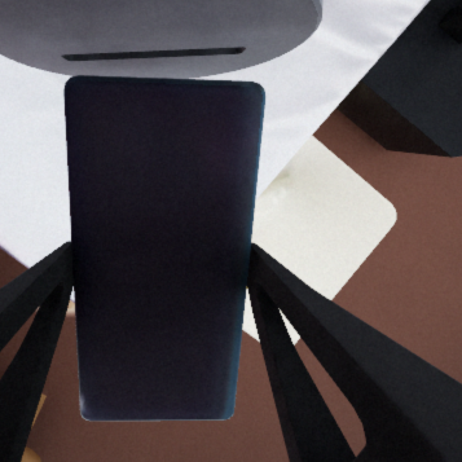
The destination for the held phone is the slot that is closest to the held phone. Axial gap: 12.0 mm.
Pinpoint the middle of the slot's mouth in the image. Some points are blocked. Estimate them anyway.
[154, 54]
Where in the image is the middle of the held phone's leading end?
[166, 78]
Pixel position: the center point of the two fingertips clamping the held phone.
[161, 253]
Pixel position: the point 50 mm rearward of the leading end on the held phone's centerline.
[163, 208]
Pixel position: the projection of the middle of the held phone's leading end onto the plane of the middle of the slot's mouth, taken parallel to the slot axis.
[164, 44]
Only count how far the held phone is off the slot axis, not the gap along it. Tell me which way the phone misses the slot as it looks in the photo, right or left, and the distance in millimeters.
Right, 4.2 millimeters
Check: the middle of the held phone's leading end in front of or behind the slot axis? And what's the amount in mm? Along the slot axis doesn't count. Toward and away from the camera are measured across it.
in front, 12.1 mm
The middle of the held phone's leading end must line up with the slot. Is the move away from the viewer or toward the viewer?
away
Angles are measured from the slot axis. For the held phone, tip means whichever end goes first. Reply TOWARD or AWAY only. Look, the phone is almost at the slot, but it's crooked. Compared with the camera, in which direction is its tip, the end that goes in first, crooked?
TOWARD
